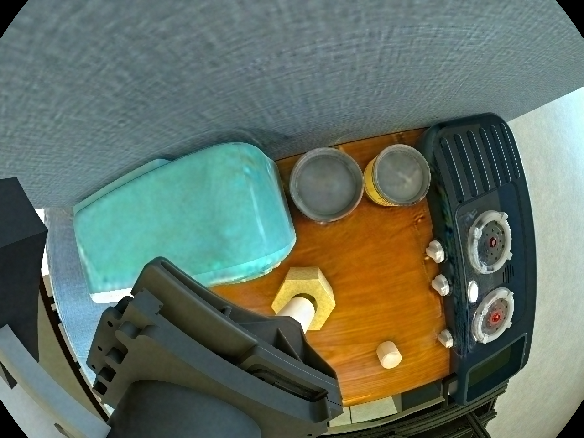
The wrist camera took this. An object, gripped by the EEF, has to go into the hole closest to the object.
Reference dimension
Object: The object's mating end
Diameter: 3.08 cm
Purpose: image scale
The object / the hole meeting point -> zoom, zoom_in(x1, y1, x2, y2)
zoom_in(260, 240, 360, 340)
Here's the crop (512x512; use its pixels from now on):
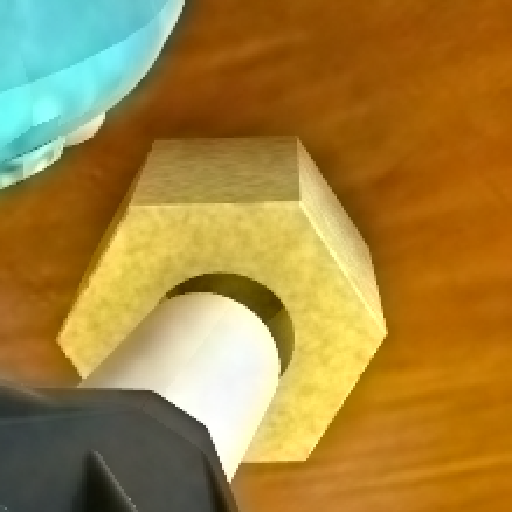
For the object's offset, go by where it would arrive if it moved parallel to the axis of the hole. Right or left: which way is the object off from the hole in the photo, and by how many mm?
Left, 2.3 mm
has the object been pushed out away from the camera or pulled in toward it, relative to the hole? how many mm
pulled in toward the camera, 1.0 mm
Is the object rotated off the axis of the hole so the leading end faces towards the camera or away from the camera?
Away
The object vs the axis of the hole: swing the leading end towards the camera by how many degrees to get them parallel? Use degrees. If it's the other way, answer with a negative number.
4
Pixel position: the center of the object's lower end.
[205, 362]
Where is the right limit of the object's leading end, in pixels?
[279, 376]
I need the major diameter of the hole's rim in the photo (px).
149 px
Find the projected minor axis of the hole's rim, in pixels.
132 px
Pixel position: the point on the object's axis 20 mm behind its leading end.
[179, 397]
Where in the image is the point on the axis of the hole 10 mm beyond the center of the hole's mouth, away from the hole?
[217, 359]
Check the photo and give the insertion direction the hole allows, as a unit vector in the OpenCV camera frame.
[0.09, -0.05, 0.99]
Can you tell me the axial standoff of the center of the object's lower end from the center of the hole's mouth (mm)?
14.2 mm
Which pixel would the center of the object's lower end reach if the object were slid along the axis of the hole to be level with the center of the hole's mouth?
[209, 334]
